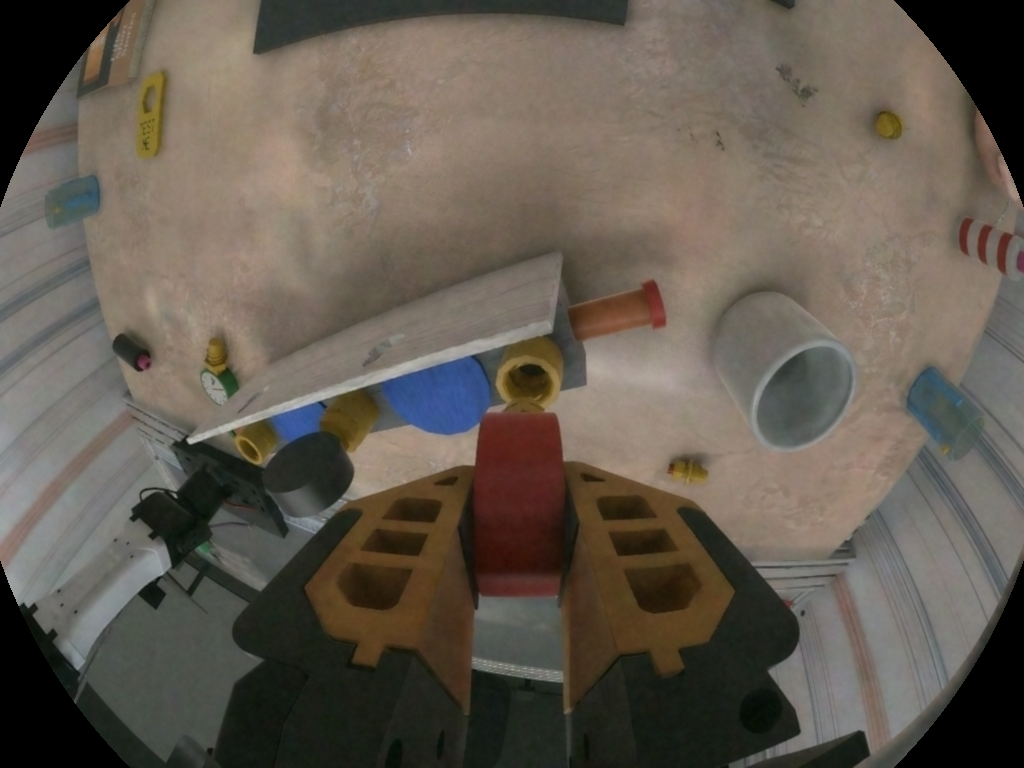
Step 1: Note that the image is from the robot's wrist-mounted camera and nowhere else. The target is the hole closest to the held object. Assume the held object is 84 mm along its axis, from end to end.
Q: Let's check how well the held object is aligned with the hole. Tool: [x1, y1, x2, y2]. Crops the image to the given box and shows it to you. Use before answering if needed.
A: [400, 270, 660, 530]
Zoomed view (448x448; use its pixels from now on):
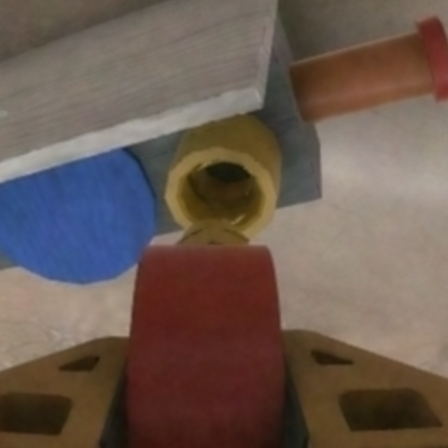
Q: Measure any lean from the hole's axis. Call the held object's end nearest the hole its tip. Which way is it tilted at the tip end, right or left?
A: left
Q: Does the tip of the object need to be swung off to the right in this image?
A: Yes.
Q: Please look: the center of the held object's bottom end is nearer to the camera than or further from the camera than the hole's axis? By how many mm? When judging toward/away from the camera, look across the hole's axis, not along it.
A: 0.0 mm
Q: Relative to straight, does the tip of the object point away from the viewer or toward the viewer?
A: away
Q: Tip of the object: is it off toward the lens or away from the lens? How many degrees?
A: Away from the lens, 14°
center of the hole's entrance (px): (220,197)
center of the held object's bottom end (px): (212,245)
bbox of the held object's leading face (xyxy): [181, 216, 243, 273]
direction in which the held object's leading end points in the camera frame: [0.02, -0.33, 0.94]
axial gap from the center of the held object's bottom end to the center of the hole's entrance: 20.8 mm
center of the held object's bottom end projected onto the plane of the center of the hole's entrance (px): (222,198)
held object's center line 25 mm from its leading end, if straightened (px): (195,318)
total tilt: 15°
